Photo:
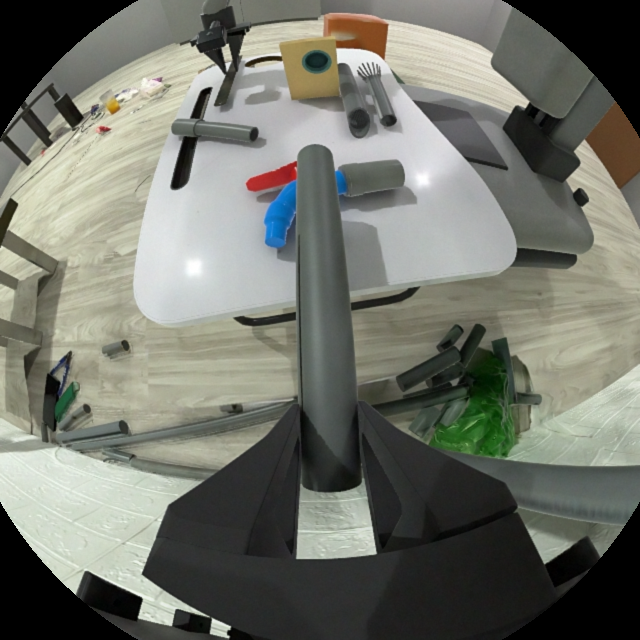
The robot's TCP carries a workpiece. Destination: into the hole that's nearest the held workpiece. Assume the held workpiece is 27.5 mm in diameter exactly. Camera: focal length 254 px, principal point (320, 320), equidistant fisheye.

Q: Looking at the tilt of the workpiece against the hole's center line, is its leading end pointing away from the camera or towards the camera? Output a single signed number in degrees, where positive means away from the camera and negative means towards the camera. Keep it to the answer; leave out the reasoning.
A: +5
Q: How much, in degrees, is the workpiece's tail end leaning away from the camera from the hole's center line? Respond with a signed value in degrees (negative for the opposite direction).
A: -5
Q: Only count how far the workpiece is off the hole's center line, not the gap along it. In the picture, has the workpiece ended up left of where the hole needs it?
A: Yes
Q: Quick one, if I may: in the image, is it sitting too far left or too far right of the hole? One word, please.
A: left
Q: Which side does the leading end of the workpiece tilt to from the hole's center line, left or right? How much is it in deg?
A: Left, 1°
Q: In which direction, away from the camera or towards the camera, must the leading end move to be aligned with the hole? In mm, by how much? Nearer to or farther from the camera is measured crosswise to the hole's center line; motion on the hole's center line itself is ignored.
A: Towards, 9.8 mm
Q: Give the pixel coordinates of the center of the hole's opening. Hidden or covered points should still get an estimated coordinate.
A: (316, 62)
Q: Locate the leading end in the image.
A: (315, 158)
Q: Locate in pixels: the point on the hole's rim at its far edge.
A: (317, 71)
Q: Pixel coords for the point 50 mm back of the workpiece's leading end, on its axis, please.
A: (317, 200)
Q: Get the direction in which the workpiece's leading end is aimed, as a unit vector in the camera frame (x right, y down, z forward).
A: [-0.04, -0.95, 0.32]
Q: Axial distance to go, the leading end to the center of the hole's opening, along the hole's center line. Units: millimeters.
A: Can't tell exactly from this far: about 205 to 246 mm. A closer look would help.
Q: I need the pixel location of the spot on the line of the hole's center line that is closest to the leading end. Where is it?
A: (320, 148)
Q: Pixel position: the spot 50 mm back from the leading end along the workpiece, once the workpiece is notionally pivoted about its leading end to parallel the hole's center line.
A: (315, 205)
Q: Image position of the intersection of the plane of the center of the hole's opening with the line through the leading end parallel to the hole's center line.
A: (313, 68)
